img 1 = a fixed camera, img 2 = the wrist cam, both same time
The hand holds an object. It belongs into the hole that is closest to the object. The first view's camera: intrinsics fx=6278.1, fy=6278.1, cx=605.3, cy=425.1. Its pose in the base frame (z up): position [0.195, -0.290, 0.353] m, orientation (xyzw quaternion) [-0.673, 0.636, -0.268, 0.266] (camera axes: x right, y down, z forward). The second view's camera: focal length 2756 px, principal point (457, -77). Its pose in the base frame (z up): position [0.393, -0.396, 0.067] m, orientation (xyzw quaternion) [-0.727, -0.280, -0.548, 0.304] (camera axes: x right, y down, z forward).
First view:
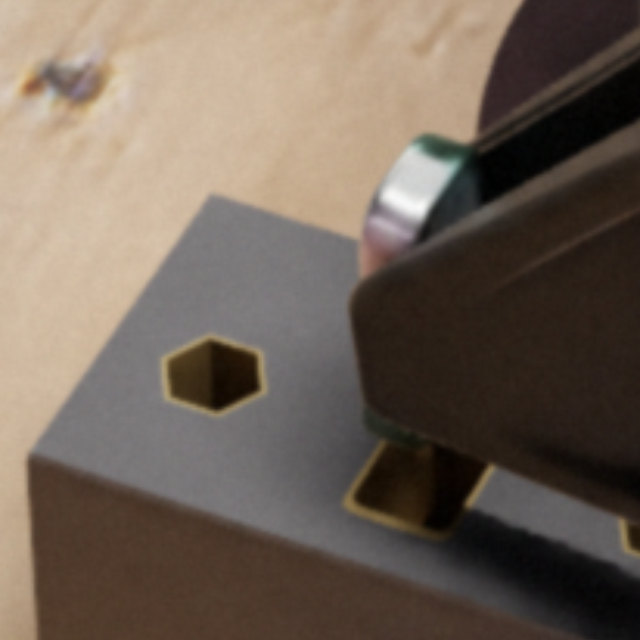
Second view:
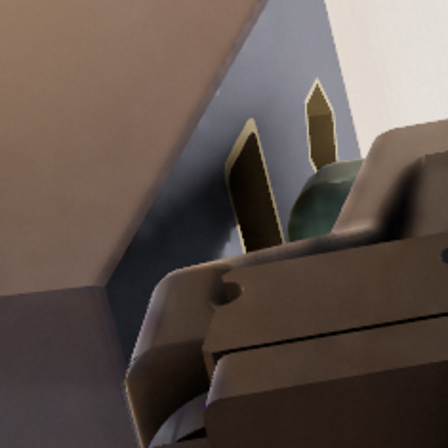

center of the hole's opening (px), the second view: (266, 253)
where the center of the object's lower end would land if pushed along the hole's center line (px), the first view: (423, 426)
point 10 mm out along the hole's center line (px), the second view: (405, 237)
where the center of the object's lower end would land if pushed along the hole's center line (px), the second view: (278, 260)
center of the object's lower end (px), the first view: (423, 412)
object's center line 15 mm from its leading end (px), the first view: (421, 272)
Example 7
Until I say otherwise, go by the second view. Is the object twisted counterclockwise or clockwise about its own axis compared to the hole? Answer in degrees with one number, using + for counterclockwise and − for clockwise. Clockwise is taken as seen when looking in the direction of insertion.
-2.2
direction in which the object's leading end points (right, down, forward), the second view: [-0.97, 0.15, 0.21]
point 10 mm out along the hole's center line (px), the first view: (441, 357)
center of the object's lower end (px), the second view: (299, 258)
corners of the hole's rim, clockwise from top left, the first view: (435, 367), (531, 398), (445, 534), (348, 502)
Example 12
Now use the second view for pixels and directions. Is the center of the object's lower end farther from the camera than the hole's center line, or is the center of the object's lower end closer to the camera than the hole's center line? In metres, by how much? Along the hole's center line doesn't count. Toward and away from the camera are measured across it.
0.0028 m farther
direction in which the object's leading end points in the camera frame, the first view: [-0.01, 0.69, 0.72]
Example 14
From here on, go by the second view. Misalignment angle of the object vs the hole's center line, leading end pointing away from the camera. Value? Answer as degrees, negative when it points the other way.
0.0
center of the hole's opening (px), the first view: (440, 450)
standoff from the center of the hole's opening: 0.0015 m
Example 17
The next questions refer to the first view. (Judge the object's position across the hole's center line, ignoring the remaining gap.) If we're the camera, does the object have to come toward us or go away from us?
toward us
